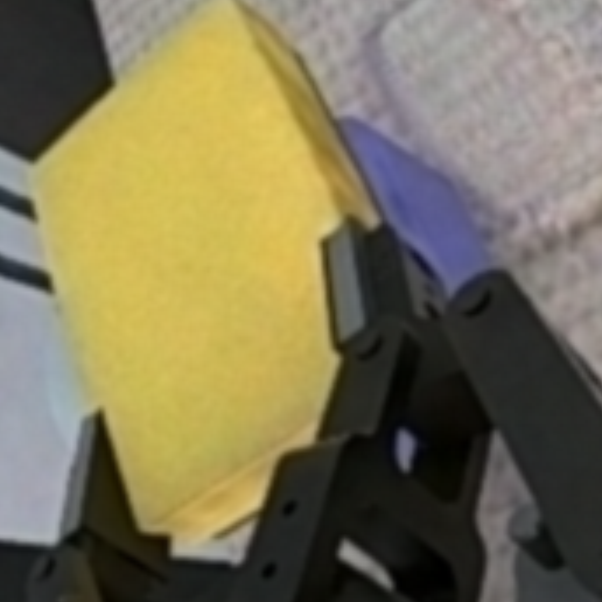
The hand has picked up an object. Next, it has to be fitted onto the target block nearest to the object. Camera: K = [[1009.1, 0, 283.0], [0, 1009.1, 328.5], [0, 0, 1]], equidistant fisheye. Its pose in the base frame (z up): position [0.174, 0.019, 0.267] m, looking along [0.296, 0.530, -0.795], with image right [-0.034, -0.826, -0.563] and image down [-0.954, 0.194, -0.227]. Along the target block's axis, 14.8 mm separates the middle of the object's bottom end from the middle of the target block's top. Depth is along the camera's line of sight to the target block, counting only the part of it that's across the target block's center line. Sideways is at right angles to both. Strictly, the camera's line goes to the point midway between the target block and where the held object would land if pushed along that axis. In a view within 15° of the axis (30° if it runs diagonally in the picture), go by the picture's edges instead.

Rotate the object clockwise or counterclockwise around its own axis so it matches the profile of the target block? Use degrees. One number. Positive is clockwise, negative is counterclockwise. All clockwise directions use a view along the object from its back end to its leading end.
3

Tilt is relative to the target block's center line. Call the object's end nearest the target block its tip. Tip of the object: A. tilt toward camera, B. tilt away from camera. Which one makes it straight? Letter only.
B

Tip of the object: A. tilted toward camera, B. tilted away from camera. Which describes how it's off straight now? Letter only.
A

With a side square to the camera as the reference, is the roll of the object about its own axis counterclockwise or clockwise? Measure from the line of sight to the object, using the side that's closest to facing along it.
Clockwise

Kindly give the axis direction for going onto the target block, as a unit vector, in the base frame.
[0.00, 0.00, -1.00]

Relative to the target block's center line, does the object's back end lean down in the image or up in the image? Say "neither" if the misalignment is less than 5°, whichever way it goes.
neither

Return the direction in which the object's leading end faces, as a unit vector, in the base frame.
[-0.02, -0.02, -1.00]

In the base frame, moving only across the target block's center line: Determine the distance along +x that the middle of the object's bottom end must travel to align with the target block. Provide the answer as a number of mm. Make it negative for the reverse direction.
3.1

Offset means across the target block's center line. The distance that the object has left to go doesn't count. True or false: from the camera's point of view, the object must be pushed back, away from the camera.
True

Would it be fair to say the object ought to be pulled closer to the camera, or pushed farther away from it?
pushed
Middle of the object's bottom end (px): [259, 282]
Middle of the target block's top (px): [277, 291]
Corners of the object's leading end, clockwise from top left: [109, 209], [300, 48], [469, 385], [215, 543]
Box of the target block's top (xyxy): [143, 107, 448, 480]
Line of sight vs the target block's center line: 39°
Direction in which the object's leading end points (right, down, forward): [0.58, 0.24, 0.78]
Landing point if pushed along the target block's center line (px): [296, 298]
